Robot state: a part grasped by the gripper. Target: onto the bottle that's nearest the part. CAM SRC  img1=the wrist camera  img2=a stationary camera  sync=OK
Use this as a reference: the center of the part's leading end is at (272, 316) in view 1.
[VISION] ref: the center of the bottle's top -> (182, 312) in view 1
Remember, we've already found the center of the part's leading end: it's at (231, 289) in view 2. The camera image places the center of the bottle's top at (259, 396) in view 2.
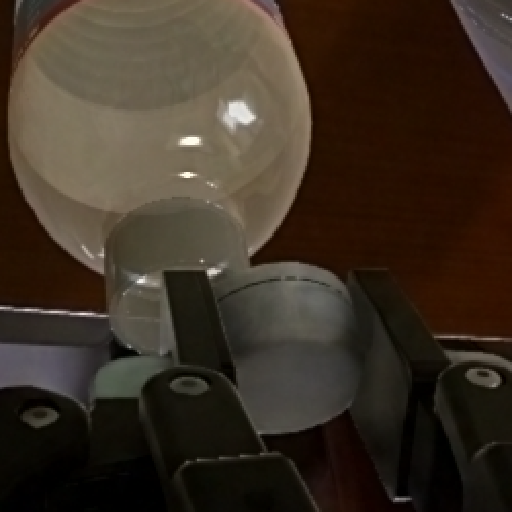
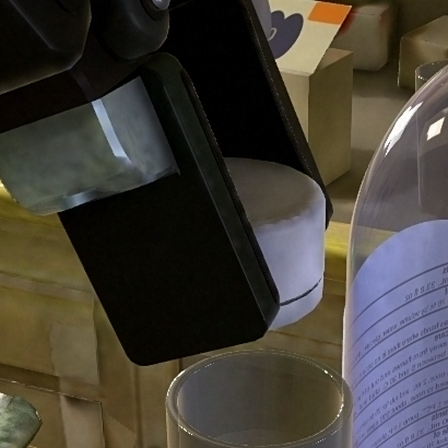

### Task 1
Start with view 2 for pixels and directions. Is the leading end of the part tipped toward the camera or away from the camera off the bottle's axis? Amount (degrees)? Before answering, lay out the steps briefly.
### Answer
Leading end at (231, 289)
10 mm back along its center line: (231, 225)
If it were straight, that would be at (231, 225)
The difference has a component of 0.1 px toward the camera
At about 3.03 px/mm, that's 0.1 / 3.03 = 0.0 mm
Its tail end leans asin(0.0 / 10) = 0° that way
=> 0°
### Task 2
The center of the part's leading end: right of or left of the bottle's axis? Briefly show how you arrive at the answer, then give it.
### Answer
Leading end at (231, 289), bottle at (259, 396)
Gap along the axis ≈ 8.5 mm
Pushed straight on, it lands at (232, 340)
Its miss has a component of 26.2 px left
Scale that way ≈ 7.06 px/mm
Offset = 26.2 / 7.06 = 3.7 mm
=> left
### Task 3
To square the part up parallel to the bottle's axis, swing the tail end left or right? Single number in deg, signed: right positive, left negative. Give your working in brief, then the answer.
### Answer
Leading end at (231, 289)
10 mm back along its center line: (231, 225)
If it were straight, that would be at (231, 225)
The difference has a component of 0.6 px right
At about 7.2 px/mm, that's 0.6 / 7.2 = 0.1 mm
Its tail end leans asin(0.1 / 10) = 1° that way, so its leading end points left
=> -1
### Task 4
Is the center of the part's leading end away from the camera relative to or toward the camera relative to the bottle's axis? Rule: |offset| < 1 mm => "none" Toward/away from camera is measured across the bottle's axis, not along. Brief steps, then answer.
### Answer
View 2: leading end at (231, 289), bottle at (259, 396)
View 1: leading end at (272, 316), bottle at (182, 312)
Let g be the gap along the axis, d the offset away from view 2's camera, and s the offset to the right in view 2
s ≈ -3.7 mm
In view 2 it looks 15.3 mm out along the axis: 0.84 g + 0.54 d + 0.01 s = 15.3
In view 1 it looks 14.6 mm across the axis (right is positive): 0.99 d + 0.13 s = 14.6
Solving: g = 8.5 mm, d = 15.2 mm
=> away
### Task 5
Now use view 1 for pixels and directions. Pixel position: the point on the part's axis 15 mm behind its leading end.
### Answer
(286, 388)
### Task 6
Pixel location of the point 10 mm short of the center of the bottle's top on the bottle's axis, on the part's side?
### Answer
(188, 356)
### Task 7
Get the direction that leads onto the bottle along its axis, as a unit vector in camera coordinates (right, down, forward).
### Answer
[-0.06, -0.68, 0.74]
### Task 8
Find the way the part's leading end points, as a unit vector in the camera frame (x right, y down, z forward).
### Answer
[-0.06, -0.68, 0.73]
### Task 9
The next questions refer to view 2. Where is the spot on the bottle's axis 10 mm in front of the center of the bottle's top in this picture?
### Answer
(259, 332)
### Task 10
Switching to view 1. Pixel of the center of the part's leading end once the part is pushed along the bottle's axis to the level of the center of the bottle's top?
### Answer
(264, 279)
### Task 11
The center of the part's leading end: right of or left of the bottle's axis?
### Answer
right
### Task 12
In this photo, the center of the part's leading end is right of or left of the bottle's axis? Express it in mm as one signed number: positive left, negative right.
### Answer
-14.8
